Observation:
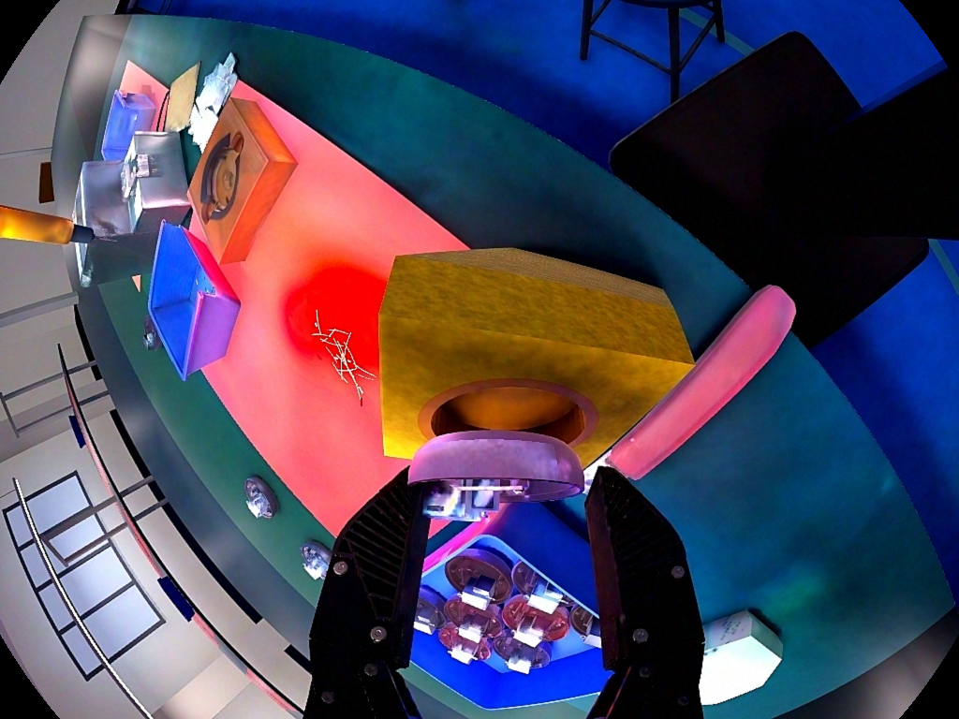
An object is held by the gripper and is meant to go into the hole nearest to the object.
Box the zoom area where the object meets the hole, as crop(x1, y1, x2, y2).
crop(320, 150, 710, 540)
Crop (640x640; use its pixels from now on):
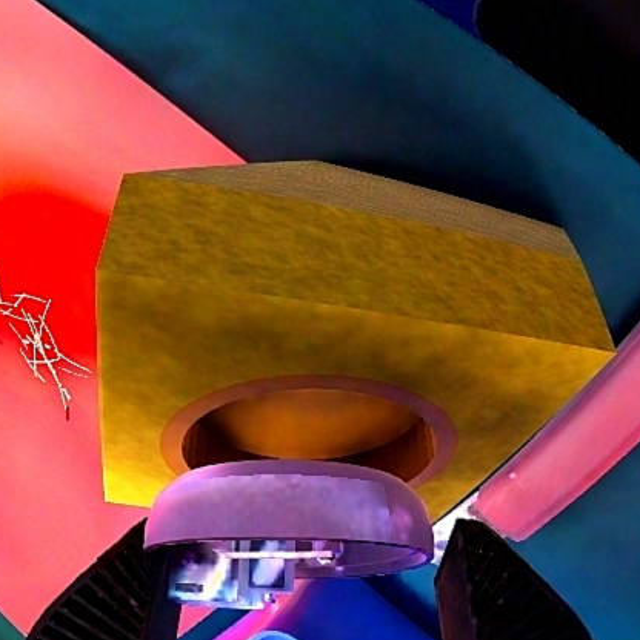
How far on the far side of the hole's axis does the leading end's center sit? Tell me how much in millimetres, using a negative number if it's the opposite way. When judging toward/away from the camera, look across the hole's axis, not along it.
-10.8
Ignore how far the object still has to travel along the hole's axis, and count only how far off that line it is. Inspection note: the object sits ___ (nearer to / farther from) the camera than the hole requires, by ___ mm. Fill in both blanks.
Nearer to, 10.8 mm
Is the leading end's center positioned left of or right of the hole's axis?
left
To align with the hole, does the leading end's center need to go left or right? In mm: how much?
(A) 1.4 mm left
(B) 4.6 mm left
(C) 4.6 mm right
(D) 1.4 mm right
C
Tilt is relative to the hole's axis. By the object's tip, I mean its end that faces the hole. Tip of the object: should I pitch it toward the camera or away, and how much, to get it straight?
Away, 9°
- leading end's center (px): (290, 493)
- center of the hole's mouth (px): (309, 457)
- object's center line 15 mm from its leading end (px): (288, 557)
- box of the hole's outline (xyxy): [181, 389, 435, 505]
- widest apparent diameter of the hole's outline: 255 px
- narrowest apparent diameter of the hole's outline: 116 px
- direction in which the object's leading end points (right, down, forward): [0.04, -0.88, 0.47]
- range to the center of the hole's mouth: 16.1 cm
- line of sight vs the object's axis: 76 degrees
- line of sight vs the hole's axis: 63 degrees
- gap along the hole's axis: 14.7 mm
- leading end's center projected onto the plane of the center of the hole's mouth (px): (290, 437)
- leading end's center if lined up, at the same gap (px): (309, 510)
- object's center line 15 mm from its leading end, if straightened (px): (289, 555)
